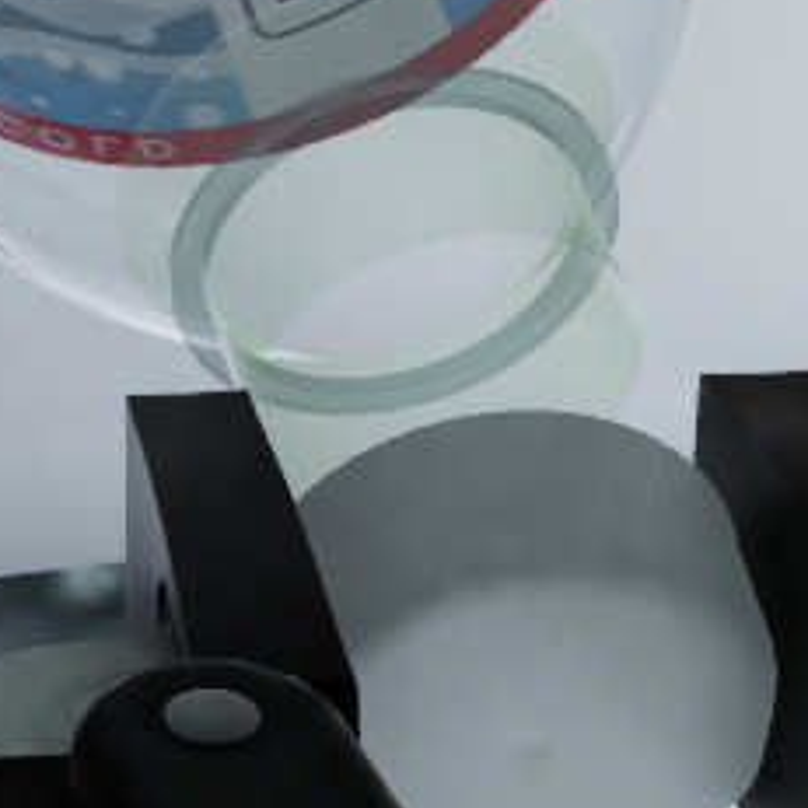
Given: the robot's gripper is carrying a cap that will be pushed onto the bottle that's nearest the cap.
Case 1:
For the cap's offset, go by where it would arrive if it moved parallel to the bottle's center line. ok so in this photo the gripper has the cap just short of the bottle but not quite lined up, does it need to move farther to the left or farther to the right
farther to the right
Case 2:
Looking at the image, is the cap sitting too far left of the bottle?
Yes
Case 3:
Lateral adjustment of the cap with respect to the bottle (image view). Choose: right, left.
Right
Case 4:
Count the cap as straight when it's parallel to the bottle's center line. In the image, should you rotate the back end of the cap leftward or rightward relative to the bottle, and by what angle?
Rightward, 4°
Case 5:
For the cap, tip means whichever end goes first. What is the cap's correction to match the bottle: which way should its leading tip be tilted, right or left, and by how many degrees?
Left, 4 degrees
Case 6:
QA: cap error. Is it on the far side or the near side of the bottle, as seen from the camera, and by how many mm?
Far side, 2 mm
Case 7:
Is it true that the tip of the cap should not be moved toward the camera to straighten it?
No
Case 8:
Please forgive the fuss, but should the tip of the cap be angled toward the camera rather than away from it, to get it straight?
Yes
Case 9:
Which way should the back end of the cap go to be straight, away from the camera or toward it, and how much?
Away from the camera, 7 degrees.
